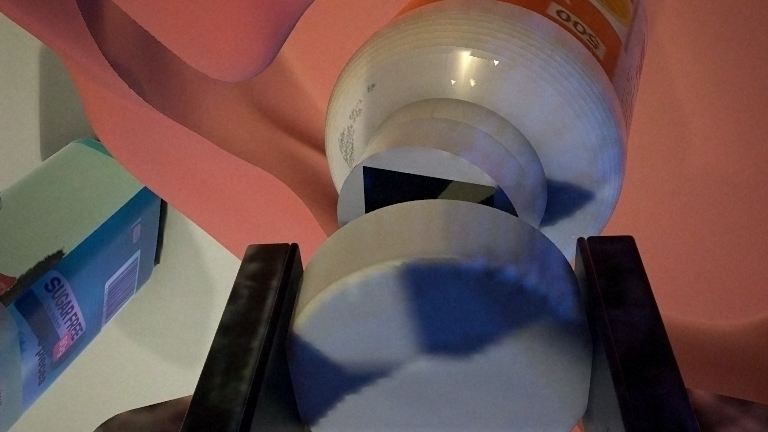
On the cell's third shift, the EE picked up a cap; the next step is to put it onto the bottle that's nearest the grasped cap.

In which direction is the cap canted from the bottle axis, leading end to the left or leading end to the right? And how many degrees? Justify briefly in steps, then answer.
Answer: Leading end at x=437, y=318
10 mm back along its center line: x=437, y=371
If it were straight, that would be at x=415, y=368
The difference has a component of 20.9 px to the right
At about 7.88 px/mm, that's 20.9 / 7.88 = 2.7 mm
Its rear end leans asin(2.7 / 10) = 16° that way, so its leading end points to the left
=> Left, 16 deg
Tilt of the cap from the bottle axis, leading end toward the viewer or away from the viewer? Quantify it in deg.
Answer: Away, 5 deg
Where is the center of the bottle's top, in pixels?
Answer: x=426, y=232
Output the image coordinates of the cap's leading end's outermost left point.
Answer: x=300, y=278
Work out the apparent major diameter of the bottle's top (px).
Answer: 196 px
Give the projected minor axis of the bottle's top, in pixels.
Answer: 152 px
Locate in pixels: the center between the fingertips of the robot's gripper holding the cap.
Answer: x=437, y=290
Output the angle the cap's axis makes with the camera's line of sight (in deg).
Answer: 42 deg
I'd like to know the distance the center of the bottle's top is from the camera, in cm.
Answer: 12.1 cm
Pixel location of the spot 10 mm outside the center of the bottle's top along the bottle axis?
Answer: x=407, y=269
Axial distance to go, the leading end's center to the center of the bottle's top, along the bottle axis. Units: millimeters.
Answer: 18.4 mm
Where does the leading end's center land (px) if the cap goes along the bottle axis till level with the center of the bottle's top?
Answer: x=470, y=243
